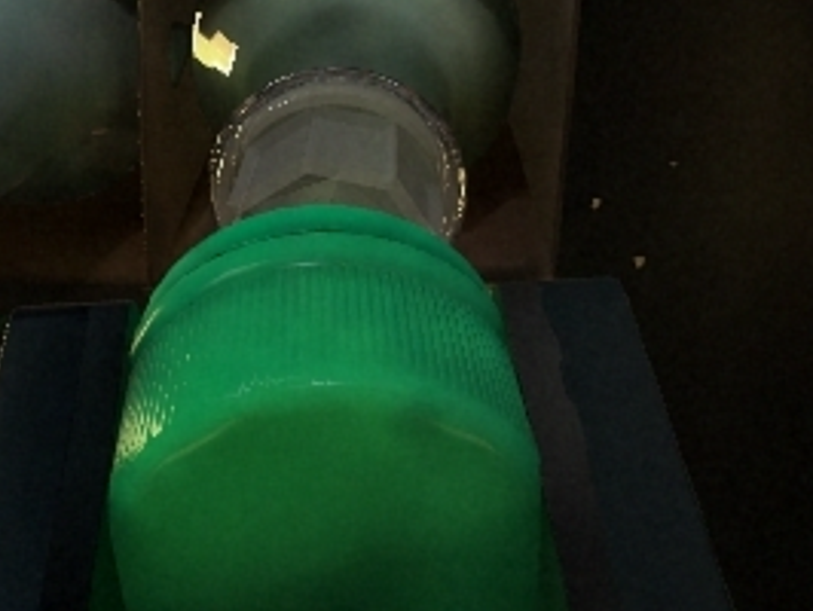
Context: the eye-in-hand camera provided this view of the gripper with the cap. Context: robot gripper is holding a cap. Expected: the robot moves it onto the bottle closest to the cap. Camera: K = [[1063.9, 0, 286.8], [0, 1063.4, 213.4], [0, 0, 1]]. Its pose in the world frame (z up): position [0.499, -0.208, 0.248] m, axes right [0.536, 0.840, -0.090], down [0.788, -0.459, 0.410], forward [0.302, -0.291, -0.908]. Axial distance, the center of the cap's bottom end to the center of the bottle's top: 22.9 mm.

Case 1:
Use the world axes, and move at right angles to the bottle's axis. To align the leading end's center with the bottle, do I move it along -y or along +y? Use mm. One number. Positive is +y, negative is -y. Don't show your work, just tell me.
-2.9
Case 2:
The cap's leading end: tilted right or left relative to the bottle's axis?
left
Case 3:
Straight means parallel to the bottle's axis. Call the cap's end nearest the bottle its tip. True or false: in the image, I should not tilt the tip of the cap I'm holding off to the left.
True
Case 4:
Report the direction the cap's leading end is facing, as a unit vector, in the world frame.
[-0.12, -0.04, -0.99]
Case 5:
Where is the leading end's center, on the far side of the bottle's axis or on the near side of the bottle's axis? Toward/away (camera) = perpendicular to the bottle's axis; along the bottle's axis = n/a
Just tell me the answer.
near side
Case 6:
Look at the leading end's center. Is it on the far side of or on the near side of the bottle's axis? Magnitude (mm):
4.3 mm to the near side
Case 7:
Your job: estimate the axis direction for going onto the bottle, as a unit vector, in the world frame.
[0.00, 0.00, -1.00]
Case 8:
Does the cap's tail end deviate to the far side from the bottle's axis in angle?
yes
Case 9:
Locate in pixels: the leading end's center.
(320, 364)
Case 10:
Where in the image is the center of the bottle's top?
(327, 266)
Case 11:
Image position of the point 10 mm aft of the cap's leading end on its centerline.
(325, 465)
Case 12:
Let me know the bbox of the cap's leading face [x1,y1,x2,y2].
[136, 204, 504, 499]
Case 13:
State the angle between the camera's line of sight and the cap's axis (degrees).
37
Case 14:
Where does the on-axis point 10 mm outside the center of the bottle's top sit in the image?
(320, 322)
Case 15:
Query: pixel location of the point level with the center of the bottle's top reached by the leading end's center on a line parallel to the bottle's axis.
(336, 223)
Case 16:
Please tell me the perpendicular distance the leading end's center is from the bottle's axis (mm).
4.3
